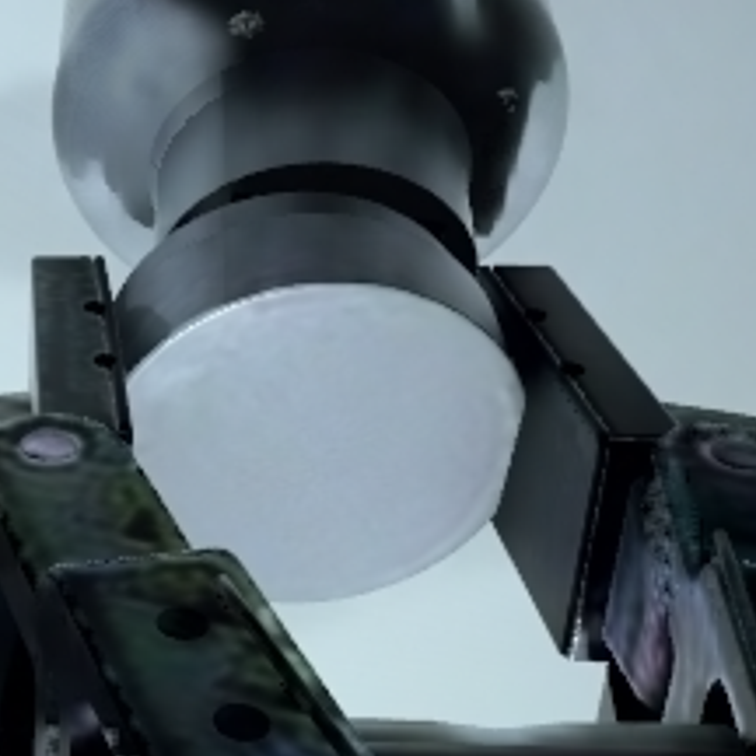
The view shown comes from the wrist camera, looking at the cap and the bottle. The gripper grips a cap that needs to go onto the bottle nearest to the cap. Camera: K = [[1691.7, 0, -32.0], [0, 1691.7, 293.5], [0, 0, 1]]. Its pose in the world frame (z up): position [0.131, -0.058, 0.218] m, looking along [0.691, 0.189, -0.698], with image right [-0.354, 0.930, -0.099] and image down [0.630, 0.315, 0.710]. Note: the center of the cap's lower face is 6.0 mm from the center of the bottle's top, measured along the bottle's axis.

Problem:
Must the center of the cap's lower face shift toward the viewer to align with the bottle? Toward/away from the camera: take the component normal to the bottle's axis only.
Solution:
Yes
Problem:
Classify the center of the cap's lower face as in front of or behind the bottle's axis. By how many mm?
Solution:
2.7 mm behind
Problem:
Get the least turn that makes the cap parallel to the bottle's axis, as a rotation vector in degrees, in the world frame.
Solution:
[1, 11, 0]
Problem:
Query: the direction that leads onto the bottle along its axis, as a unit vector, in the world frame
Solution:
[0.00, 0.00, -1.00]
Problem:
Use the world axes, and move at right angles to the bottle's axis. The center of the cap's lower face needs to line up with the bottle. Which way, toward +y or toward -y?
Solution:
+y
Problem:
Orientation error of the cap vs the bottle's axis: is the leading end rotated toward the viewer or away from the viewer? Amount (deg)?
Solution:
8° away
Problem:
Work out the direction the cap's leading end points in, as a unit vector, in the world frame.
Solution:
[0.18, -0.02, -0.98]
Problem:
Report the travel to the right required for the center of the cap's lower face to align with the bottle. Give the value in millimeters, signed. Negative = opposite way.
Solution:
3.0
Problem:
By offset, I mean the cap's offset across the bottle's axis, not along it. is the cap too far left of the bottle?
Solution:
yes
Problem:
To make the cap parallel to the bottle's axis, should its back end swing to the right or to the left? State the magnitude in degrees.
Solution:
6° left
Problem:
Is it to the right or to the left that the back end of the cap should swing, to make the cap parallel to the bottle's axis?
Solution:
Left
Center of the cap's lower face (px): [286, 346]
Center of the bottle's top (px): [313, 283]
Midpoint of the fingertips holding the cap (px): [279, 349]
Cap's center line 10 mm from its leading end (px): [300, 410]
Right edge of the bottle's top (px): [480, 274]
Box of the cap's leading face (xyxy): [104, 192, 472, 481]
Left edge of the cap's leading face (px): [104, 366]
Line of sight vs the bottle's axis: 45°
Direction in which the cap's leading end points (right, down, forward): [0.01, -0.59, 0.81]
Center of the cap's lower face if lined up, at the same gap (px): [316, 326]
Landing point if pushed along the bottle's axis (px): [284, 303]
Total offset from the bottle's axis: 4.0 mm
